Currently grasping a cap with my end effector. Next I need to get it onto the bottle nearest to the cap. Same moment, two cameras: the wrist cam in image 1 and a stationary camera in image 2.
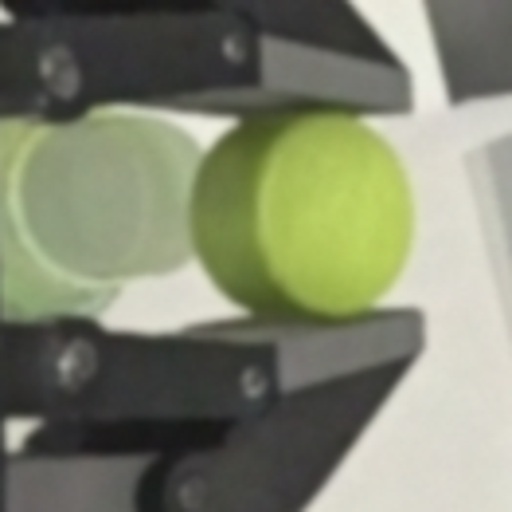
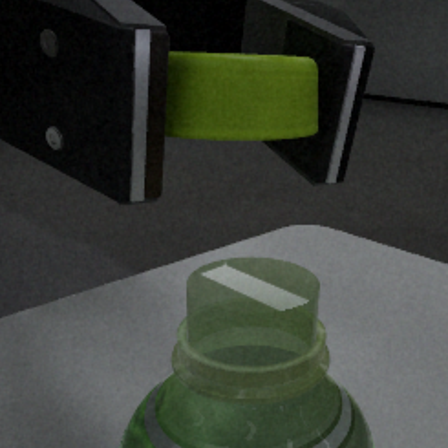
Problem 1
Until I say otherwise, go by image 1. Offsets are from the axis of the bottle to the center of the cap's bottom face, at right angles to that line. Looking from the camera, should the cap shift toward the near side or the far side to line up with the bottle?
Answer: Far side

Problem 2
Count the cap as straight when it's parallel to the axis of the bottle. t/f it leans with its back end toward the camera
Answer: true

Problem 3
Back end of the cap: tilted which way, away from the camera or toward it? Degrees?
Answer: Toward the camera, 3°

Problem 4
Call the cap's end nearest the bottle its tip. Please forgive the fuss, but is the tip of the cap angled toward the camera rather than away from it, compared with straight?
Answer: No

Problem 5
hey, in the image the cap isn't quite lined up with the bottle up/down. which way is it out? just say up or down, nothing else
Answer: down

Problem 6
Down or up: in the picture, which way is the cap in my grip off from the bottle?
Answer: down
